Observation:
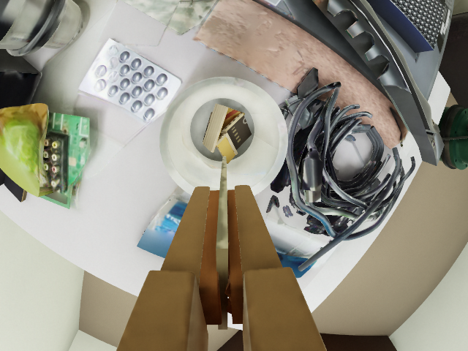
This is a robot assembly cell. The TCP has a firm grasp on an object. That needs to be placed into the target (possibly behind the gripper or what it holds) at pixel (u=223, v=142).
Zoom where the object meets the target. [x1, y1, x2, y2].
[40, 90, 270, 320]
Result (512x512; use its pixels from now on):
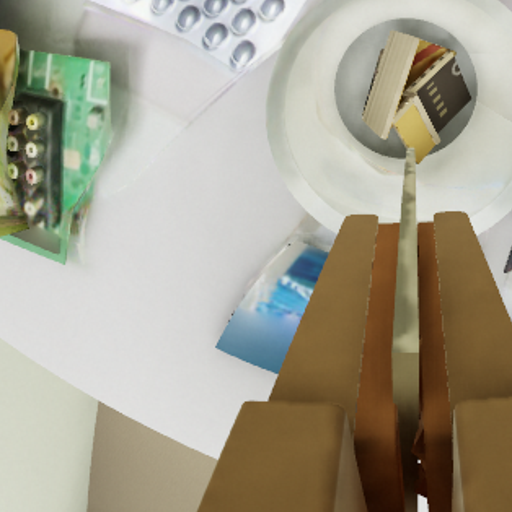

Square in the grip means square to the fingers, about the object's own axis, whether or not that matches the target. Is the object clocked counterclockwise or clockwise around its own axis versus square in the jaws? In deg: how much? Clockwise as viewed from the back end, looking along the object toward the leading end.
Clockwise, 2°

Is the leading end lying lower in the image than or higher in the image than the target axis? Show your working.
Leading end at (411, 149), target at (409, 117)
Gap along the axis ≈ 3.0 mm
Pushed straight in, it lands at (410, 146)
Its miss has a component of 29.9 px down in the image
Scale that way ≈ 3.5 px/mm
Offset = 29.9 / 3.5 = 8.5 mm
Answer: Lower

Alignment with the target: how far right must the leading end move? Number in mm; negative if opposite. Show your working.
Leading end at (411, 149), target at (409, 117)
Gap along the axis ≈ 3.0 mm
Pushed straight in, it lands at (410, 146)
Its miss has a component of 0.7 px right
Scale that way ≈ 3.58 px/mm
Offset = 0.7 / 3.58 = 0.2 mm
Answer: -0.2

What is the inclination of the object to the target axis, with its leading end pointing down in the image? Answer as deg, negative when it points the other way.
+1

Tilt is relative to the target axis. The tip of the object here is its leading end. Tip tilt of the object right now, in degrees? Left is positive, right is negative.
-2°

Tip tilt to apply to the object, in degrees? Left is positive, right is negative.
+2°

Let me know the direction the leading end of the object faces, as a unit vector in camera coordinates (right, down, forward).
[-0.04, -0.28, 0.96]

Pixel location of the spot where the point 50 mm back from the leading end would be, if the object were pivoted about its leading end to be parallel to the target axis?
(417, 210)

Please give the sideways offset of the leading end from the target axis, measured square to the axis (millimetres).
8.5 mm
